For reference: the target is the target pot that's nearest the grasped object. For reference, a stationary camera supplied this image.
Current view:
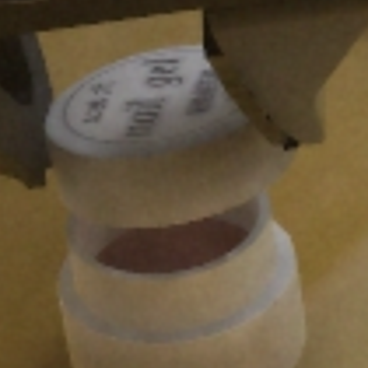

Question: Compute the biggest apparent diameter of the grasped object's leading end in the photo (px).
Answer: 241 px

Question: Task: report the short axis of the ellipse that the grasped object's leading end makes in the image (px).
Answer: 107 px

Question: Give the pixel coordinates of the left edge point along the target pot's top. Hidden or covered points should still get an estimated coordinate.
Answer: (64, 234)

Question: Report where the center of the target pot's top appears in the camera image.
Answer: (167, 217)

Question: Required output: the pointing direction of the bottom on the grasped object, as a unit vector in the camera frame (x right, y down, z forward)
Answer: [0.21, 0.86, 0.46]

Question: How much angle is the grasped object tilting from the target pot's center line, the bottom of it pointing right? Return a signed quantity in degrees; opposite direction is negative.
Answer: 3

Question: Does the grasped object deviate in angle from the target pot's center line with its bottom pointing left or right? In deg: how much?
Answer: Right, 3°

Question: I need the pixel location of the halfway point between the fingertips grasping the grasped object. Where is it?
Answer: (170, 127)

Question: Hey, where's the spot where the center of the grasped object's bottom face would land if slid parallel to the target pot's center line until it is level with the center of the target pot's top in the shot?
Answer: (185, 216)

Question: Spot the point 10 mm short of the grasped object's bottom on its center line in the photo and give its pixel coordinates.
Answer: (162, 105)

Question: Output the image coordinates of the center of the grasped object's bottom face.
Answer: (177, 168)

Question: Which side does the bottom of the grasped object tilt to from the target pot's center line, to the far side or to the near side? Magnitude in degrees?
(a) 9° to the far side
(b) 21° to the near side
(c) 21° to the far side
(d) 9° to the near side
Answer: d

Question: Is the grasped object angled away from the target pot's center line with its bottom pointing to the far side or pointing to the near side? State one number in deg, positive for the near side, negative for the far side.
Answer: 9

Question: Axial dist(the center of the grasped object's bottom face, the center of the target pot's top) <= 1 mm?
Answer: No

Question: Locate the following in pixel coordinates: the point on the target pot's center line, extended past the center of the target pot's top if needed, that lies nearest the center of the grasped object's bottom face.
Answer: (159, 169)
